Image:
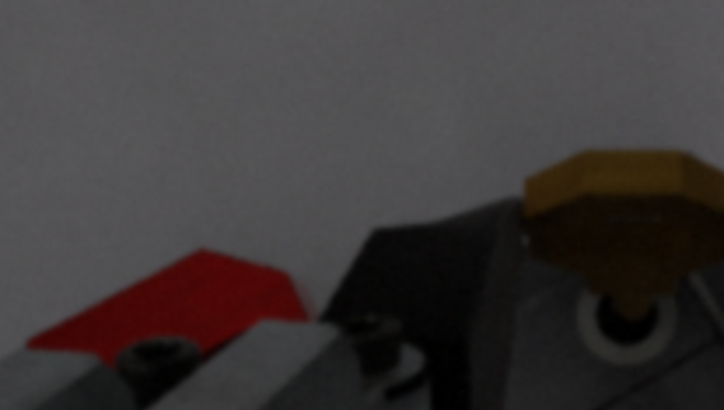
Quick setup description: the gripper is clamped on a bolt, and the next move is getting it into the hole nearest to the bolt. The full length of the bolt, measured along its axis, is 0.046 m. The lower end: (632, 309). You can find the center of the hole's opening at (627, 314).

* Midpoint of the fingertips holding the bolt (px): (632, 230)
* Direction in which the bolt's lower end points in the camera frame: [-0.01, 0.50, 0.86]
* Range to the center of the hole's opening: 17.5 cm

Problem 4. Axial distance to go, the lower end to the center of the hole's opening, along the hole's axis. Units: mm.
Hard to tell from nearly end-on: about 0 to 15 mm. A side view would settle it.
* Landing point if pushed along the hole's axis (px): (632, 311)

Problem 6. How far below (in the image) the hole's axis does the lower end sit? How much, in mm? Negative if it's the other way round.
0

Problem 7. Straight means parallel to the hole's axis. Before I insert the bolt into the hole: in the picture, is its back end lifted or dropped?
Lifted

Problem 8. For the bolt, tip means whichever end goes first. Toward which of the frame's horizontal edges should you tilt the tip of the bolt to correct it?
Toward the top edge
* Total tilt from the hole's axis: 10°
